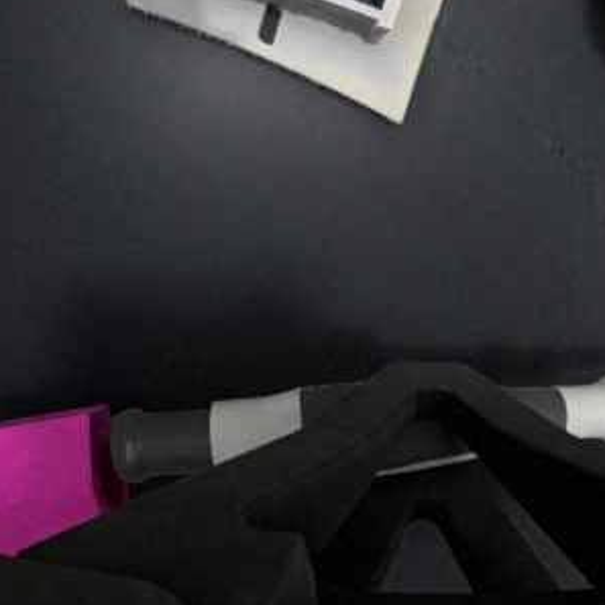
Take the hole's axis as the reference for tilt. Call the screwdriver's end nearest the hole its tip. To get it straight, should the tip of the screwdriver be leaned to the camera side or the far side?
Lean it 5° to the camera side.
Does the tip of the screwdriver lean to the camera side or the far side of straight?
It leans to the far side, by 5°.
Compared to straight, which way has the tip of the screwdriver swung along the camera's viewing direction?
Away from the camera
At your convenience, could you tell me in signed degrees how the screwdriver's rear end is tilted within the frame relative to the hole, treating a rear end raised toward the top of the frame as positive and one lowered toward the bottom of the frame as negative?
-5°
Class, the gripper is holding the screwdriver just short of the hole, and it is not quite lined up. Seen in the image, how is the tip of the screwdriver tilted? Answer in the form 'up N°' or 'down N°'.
up 5°
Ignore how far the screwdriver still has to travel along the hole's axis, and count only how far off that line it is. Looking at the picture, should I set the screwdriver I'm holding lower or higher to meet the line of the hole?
lower
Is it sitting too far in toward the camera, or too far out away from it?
Too far in toward the camera
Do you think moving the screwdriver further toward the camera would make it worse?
Yes
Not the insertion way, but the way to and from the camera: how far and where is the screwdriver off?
8 mm too close to the camera
